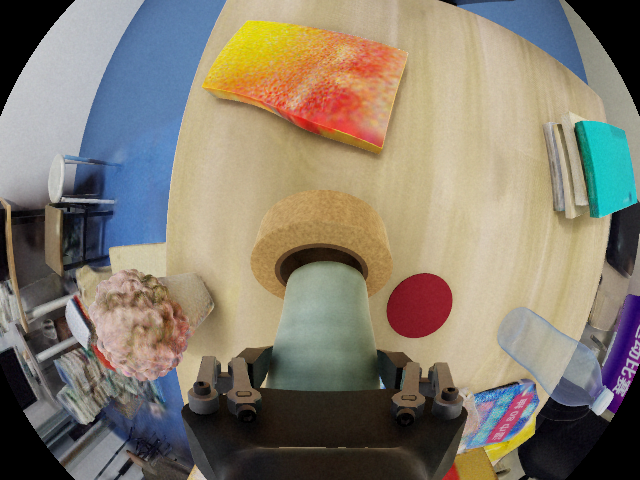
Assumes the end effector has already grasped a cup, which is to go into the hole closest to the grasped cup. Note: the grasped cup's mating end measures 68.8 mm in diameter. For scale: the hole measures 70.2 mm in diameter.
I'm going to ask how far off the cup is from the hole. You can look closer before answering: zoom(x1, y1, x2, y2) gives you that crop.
zoom(230, 200, 450, 420)
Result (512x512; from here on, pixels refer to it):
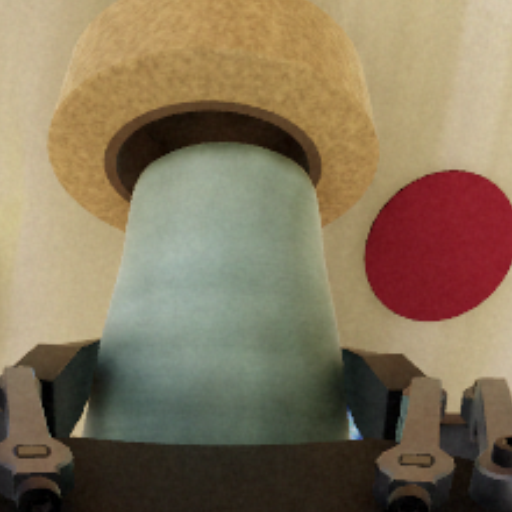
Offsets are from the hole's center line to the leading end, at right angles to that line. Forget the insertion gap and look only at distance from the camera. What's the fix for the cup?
Move it toward the camera.
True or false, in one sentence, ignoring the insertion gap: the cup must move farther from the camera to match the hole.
False, it must not move farther from the camera.
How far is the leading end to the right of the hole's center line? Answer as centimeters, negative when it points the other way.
+0.48
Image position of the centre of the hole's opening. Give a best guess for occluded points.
(212, 174)
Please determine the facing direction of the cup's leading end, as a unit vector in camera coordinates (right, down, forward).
[0.04, -0.73, 0.69]
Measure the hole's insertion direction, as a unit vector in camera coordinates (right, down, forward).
[0.04, -0.72, 0.69]
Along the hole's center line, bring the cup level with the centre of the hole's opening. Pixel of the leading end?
(224, 185)
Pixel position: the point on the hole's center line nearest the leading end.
(211, 180)
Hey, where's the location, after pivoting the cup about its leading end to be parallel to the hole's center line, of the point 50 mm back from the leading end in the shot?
(221, 318)
